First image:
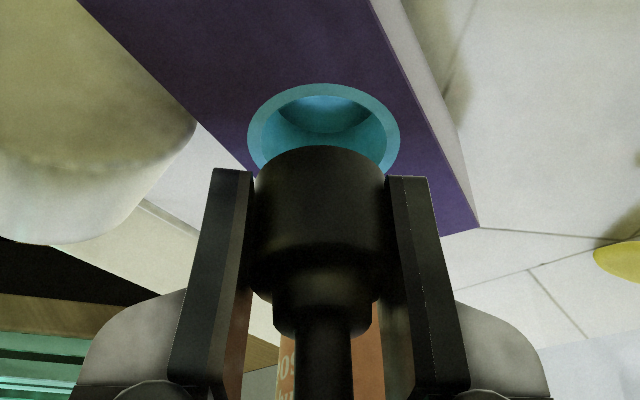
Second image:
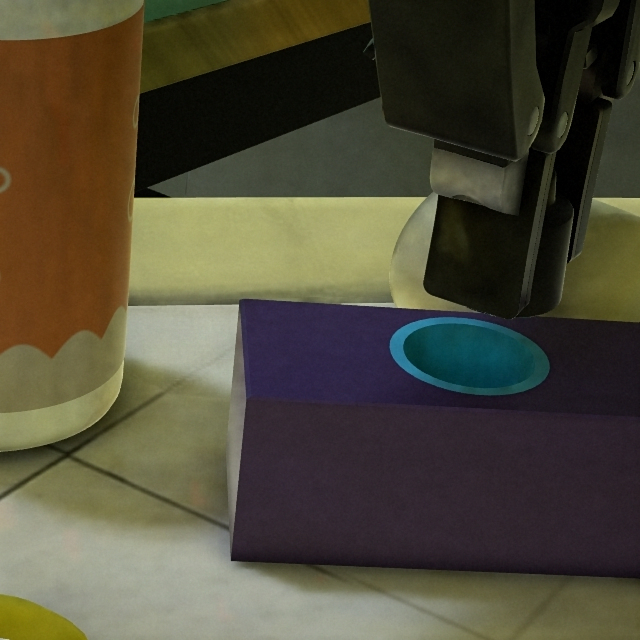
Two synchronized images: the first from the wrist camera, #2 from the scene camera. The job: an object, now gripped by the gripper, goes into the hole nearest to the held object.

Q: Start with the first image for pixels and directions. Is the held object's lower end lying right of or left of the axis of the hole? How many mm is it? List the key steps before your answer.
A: Leading end at (320, 190), hole at (323, 146)
Gap along the axis ≈ 17.3 mm
Pushed straight in, it lands at (322, 132)
Its miss has a component of 0.9 px left
Scale that way ≈ 4.31 px/mm
Offset = 0.9 / 4.31 = 0.2 mm
Answer: left, 0.2 mm
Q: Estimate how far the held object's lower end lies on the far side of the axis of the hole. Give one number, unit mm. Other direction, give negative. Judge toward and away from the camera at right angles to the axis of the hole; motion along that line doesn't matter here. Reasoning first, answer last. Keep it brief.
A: The first image: leading end at (320, 190), hole at (323, 146)
The second image: leading end at (499, 289), hole at (469, 354)
Let g be the gap along the axis, d the offset away from the first image's camera, and s the offset to the right in the first image
s ≈ -0.2 mm
In the first image it looks 9.0 mm out along the axis: 0.7 g + 0.72 d = 9.0
In the second image it looks 4.1 mm across the axis (right is positive): -0.95 d - 0.31 s = 4.1
Solving: g = 17.2 mm, d = -4.3 mm
Answer: -4.3
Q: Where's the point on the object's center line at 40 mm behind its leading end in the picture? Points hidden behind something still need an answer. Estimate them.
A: (317, 398)
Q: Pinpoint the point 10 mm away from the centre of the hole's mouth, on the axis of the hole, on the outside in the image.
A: (322, 178)
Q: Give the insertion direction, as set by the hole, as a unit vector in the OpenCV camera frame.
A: [0.03, -0.78, 0.63]
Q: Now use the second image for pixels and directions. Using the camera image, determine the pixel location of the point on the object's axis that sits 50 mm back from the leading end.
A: (537, 70)
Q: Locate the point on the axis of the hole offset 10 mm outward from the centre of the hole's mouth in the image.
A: (476, 314)
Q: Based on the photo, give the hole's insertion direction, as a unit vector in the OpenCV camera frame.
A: [-0.10, 0.89, 0.45]
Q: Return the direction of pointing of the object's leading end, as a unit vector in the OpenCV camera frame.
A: [-0.10, 0.88, 0.47]
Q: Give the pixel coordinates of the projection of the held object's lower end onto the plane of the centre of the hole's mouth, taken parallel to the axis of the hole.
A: (487, 360)
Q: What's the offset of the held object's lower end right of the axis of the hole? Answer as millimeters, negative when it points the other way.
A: 4.1
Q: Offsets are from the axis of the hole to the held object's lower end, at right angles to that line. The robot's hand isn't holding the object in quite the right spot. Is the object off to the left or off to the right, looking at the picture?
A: It's off to the right.
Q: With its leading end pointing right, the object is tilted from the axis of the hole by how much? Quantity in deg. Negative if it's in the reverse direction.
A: 0
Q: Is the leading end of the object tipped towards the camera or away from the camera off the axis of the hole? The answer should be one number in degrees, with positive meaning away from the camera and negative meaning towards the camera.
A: 1
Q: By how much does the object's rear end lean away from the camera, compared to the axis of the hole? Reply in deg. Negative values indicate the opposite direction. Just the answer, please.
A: -1
